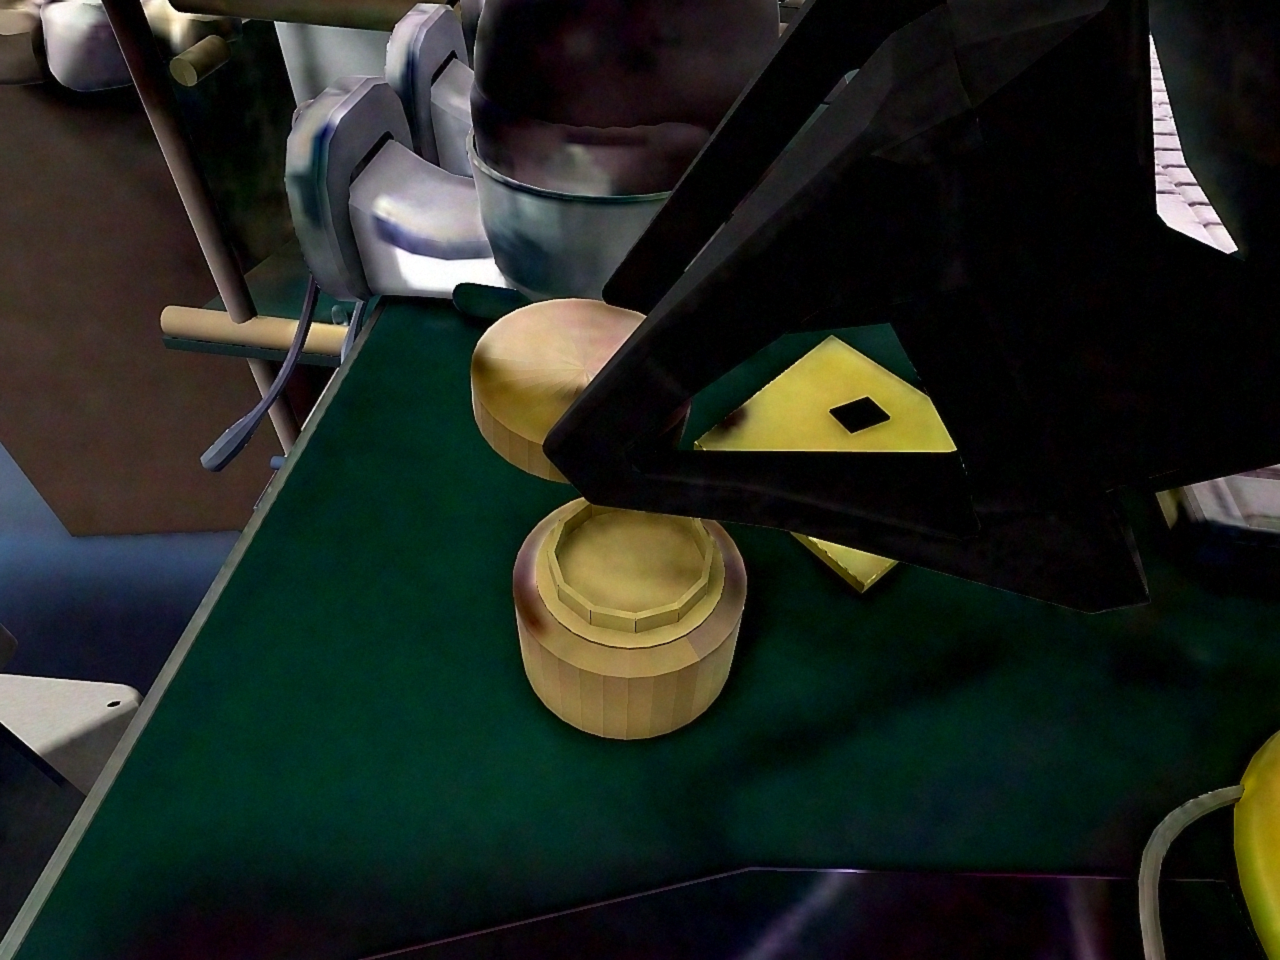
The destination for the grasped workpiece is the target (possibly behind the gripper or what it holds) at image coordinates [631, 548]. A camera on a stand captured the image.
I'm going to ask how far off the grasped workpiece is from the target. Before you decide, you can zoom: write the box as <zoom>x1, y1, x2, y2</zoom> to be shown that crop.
<zoom>350, 230, 850, 730</zoom>
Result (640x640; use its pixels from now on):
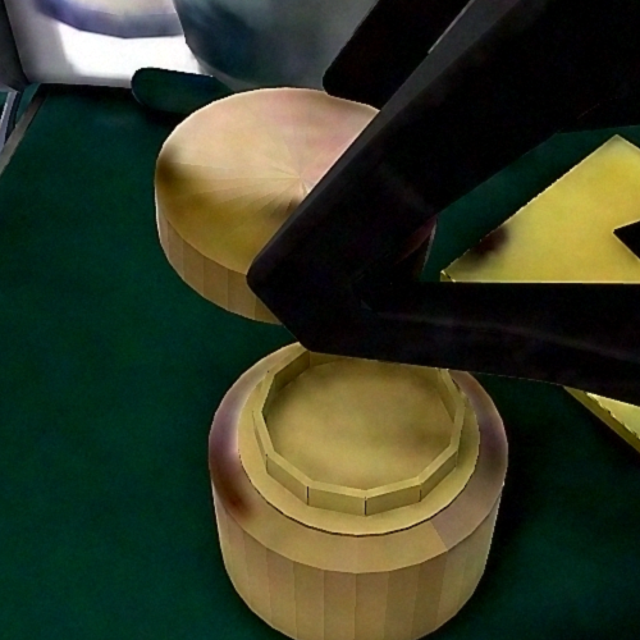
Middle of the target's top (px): [359, 408]
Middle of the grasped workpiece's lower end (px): [297, 220]
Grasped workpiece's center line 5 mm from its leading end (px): [299, 195]
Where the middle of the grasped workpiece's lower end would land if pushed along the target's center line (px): [301, 361]
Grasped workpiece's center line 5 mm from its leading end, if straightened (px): [296, 192]
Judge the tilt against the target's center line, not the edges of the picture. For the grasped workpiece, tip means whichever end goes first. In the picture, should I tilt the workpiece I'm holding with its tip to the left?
No
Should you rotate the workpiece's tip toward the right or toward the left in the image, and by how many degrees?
Toward the right, 5.0°
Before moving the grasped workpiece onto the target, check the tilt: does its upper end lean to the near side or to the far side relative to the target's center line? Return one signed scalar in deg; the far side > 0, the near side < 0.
-5.2
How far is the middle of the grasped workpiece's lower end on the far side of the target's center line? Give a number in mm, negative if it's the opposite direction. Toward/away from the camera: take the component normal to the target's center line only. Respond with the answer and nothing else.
10
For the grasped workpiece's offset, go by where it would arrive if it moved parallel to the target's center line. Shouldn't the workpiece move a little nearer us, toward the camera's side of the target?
Yes
